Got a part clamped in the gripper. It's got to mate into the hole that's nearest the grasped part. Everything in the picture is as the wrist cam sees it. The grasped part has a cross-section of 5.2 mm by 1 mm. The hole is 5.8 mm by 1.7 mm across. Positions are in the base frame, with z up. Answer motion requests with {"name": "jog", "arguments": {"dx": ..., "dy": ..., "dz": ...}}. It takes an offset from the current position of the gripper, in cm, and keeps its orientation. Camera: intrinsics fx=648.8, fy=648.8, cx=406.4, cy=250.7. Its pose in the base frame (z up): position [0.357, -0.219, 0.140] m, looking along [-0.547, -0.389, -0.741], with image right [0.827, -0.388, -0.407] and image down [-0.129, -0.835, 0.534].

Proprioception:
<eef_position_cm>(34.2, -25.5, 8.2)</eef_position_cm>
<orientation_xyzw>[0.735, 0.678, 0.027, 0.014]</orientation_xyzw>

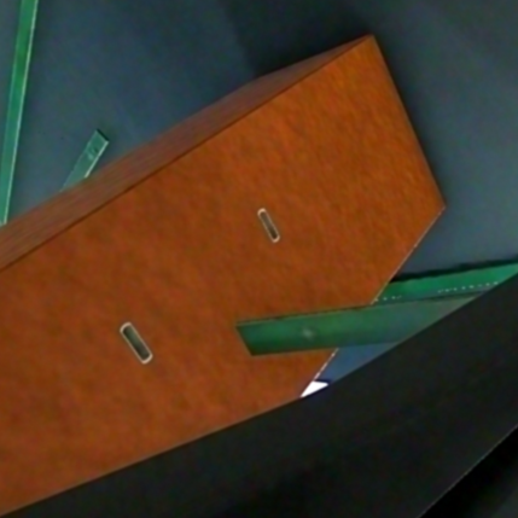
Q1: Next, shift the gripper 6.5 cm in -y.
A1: {"name": "jog", "arguments": {"dx": 0.0, "dy": -6.5, "dz": 0.0}}
